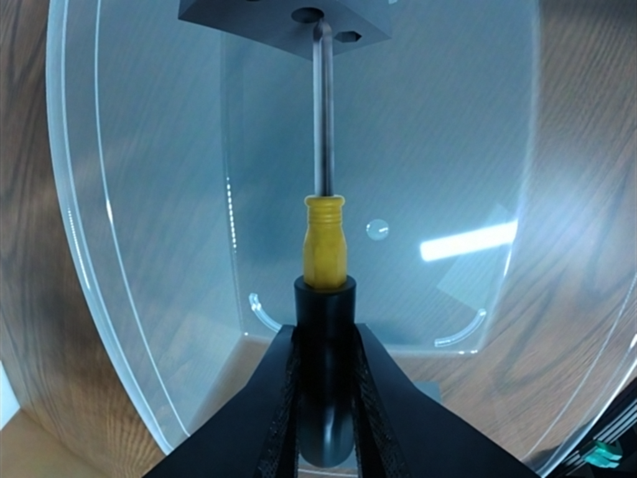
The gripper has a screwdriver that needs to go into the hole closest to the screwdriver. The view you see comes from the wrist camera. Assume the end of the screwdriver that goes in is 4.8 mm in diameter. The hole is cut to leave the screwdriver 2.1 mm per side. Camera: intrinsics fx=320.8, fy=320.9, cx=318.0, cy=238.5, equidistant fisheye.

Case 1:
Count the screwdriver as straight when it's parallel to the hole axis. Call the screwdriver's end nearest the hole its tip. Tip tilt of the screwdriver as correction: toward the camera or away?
As correction, the tip should be tilted 5.3° away from the camera.

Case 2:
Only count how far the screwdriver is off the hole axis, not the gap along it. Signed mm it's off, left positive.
-3.9 mm

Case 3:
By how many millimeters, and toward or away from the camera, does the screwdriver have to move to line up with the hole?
3.3 mm away from the camera.

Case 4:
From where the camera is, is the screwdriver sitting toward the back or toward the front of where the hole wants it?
front

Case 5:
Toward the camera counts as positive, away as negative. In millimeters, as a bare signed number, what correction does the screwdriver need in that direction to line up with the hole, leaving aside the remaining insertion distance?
-3.3
